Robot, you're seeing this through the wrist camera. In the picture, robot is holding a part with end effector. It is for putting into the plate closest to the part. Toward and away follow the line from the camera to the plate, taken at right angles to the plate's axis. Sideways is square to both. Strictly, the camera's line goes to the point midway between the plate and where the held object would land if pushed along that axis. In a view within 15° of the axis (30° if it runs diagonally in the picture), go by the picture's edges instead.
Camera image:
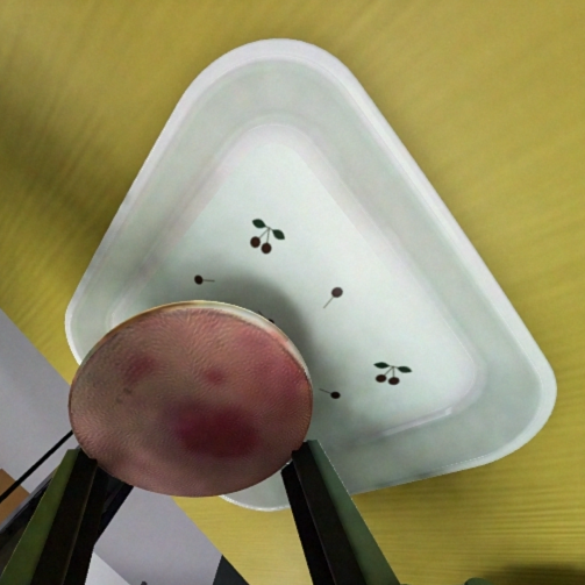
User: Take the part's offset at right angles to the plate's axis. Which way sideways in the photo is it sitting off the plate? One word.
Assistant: left
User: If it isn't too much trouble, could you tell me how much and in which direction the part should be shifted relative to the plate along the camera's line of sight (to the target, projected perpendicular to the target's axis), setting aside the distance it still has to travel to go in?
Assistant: 8.9 mm toward the camera
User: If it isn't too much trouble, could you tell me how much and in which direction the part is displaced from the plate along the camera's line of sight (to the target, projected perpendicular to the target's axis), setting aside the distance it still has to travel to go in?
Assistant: 8.9 mm away from the camera
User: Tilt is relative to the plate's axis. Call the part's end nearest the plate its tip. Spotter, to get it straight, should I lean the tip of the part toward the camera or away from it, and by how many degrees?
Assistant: Toward the camera, 11.7°
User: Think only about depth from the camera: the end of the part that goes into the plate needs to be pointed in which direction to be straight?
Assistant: Toward the camera
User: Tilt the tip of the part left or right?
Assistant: Right
